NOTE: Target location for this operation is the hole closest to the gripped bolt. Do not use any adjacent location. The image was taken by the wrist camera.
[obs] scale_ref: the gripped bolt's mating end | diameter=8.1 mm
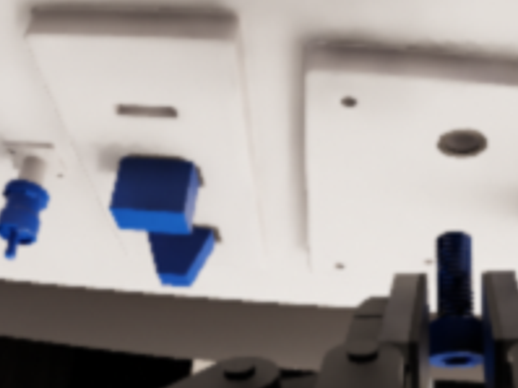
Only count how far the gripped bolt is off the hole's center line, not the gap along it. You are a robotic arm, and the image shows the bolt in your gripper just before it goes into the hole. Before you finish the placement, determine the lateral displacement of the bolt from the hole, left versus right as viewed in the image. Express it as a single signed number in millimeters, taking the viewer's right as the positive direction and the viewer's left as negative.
-2 mm
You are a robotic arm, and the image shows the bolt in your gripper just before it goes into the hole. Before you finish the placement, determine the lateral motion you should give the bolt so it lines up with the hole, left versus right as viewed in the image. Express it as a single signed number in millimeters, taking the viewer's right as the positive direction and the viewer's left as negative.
+2 mm
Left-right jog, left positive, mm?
-2 mm
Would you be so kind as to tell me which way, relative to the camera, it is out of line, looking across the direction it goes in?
Toward the camera
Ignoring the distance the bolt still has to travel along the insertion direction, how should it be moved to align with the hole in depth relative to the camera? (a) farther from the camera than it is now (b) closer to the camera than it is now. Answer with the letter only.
a
